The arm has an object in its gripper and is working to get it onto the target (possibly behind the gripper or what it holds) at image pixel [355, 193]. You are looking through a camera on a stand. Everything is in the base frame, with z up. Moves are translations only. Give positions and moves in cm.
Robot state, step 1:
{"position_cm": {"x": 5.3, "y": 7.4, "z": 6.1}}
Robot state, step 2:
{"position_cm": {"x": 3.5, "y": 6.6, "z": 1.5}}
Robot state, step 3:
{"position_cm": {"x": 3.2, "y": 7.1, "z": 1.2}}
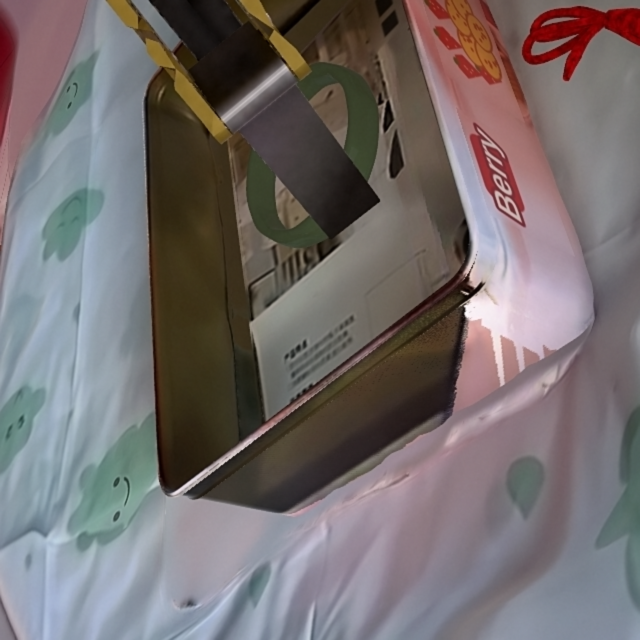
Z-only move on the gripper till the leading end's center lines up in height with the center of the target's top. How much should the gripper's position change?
{"x": 0.0, "y": 0.0, "z": -0.8}

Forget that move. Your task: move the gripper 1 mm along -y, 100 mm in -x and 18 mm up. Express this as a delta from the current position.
{"x": -10.0, "y": -0.1, "z": 1.8}

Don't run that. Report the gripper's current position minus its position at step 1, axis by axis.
{"x": -2.1, "y": -0.3, "z": -4.9}
